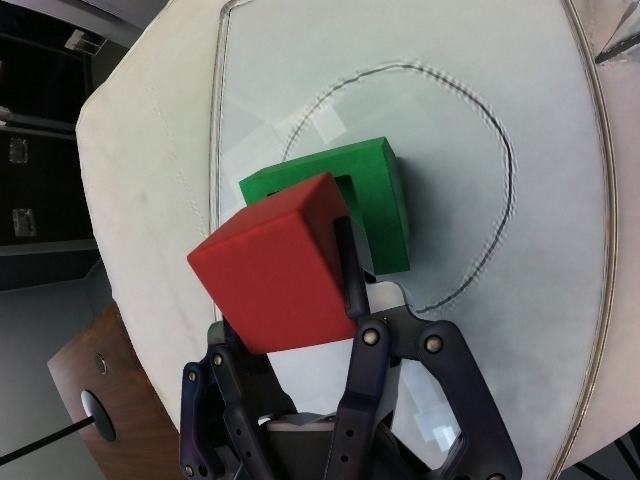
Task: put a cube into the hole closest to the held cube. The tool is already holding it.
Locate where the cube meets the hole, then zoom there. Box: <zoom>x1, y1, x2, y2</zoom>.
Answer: <zoom>170, 60, 460, 350</zoom>
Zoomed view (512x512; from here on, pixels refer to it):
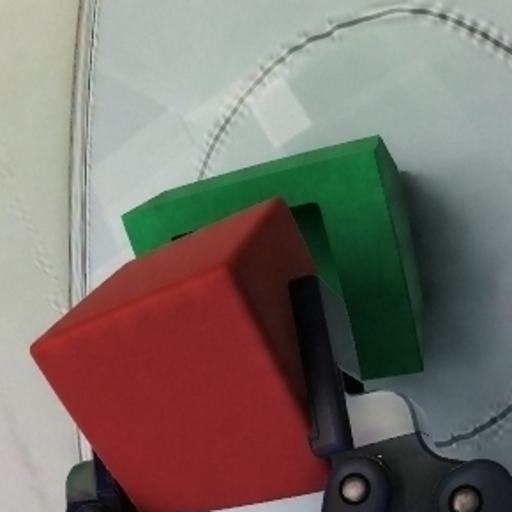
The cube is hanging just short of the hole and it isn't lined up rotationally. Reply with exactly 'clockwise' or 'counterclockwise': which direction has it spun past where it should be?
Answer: counterclockwise
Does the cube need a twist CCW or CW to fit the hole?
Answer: It needs a 9° twist CW.
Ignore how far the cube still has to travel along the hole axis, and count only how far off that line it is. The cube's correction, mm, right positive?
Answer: -1.3 mm
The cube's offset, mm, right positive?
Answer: 1.3 mm
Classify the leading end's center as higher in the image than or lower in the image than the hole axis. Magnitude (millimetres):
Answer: higher, 8.6 mm
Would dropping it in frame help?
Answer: Yes
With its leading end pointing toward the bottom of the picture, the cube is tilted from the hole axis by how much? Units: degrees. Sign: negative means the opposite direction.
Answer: -1
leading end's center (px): [240, 311]
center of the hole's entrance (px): [263, 293]
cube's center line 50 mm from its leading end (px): [176, 421]
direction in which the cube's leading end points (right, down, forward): [0.21, -0.44, 0.87]
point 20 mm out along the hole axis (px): [247, 319]
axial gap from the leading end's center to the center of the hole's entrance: 32.4 mm
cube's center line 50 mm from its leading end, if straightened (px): [171, 418]
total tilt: 1°
